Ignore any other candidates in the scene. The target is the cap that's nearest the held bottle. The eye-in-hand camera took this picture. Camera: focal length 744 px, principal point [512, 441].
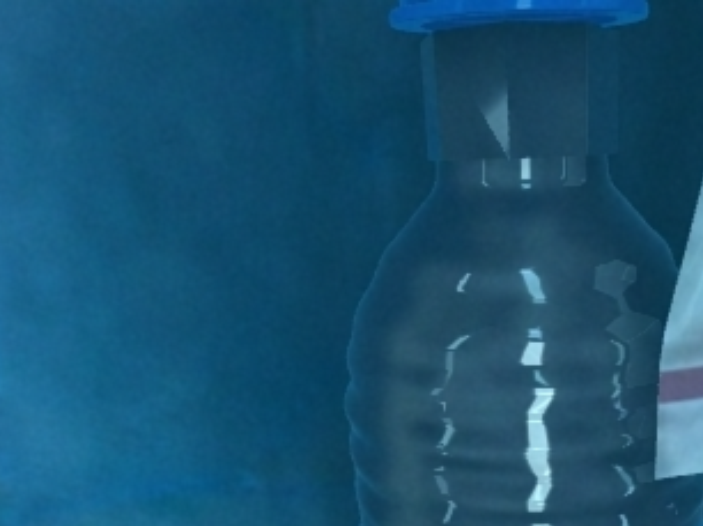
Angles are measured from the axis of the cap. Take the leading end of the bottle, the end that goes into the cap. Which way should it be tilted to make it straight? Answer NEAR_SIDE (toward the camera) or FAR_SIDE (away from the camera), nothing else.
NEAR_SIDE
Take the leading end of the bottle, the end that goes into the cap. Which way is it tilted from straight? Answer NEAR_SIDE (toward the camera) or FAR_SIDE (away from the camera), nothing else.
FAR_SIDE
